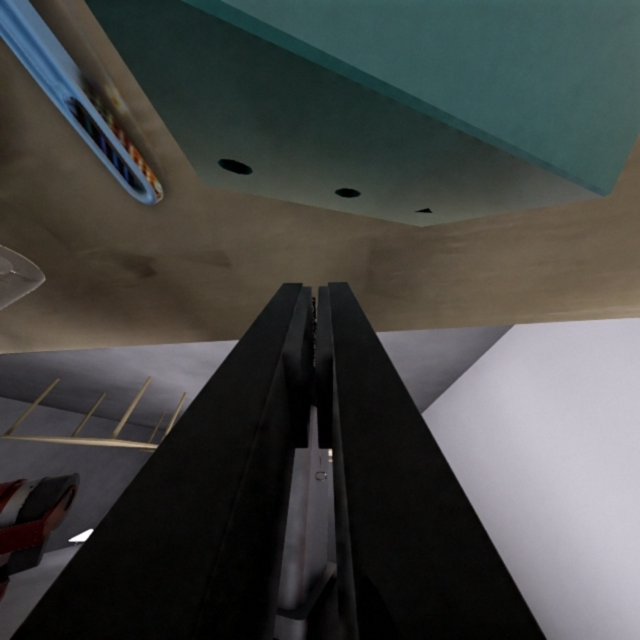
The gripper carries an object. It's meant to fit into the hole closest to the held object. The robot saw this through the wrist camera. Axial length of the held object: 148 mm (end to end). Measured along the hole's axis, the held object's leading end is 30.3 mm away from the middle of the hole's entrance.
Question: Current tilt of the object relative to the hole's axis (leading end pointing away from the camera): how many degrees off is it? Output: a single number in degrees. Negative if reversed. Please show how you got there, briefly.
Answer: If it were straight, the object would be seen about 101° from end-on
It's seen about 115° from end-on
Its rear end leans 115 - 101 = 14° further from the camera, so its leading end points nearer to the camera
So: -14

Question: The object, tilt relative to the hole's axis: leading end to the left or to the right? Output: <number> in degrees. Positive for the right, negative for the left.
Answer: -5
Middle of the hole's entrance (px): (347, 193)
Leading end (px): (313, 297)
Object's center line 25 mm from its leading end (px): (316, 354)
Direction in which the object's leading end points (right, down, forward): [-0.02, -0.85, -0.53]
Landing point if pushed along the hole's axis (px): (321, 190)
